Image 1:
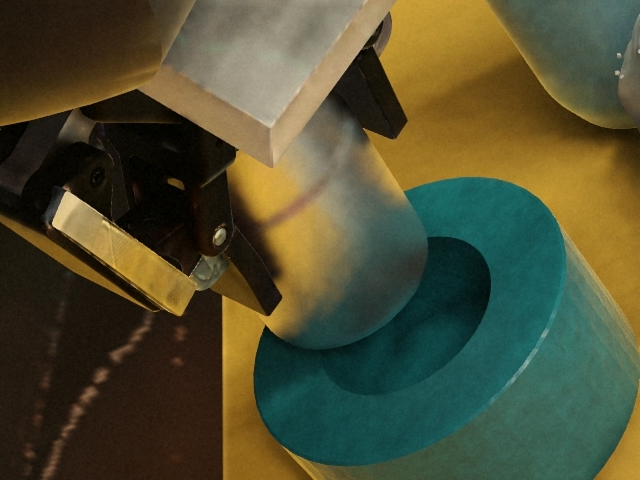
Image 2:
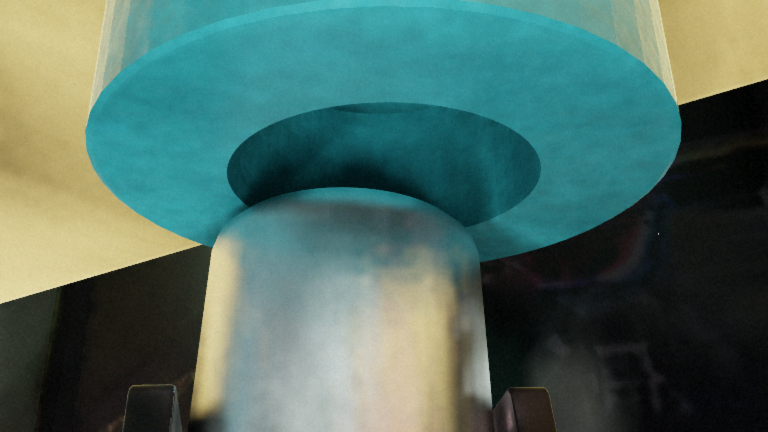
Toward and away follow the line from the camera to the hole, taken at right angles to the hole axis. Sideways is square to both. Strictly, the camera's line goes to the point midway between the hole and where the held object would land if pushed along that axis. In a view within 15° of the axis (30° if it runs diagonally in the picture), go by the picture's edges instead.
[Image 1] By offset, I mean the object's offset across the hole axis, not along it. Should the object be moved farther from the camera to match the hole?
No
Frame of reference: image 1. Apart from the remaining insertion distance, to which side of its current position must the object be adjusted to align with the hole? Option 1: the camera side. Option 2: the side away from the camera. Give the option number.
1
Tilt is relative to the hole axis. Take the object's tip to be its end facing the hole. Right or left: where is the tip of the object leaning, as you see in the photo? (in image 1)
left
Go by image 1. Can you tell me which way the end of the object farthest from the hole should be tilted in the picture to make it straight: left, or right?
Left
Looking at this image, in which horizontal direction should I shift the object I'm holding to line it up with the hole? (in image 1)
To the right.
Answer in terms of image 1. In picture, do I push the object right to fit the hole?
Yes
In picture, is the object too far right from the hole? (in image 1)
No
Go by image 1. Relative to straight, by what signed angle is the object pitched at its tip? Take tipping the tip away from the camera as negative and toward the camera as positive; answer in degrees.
-4°
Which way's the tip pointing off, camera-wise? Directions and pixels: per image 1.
Away from the camera.
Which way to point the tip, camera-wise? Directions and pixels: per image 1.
Toward the camera.
